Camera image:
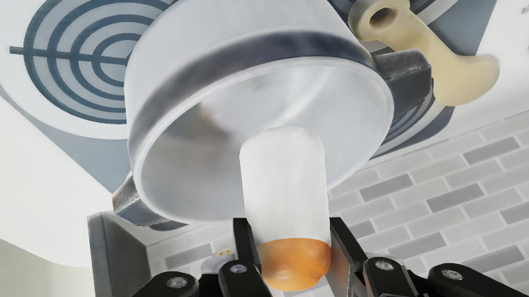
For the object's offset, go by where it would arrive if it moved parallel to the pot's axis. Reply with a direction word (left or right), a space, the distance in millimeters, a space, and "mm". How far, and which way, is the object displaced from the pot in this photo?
right 8 mm
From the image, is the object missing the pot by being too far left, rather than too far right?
No
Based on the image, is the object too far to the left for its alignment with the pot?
No
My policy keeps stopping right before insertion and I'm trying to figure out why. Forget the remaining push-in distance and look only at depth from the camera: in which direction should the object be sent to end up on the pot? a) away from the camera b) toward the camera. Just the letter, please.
a
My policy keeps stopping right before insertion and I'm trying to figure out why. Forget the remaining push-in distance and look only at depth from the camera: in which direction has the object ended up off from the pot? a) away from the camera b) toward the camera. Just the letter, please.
b
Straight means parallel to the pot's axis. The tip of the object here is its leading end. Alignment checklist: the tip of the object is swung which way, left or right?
right
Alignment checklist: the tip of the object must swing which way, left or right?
left
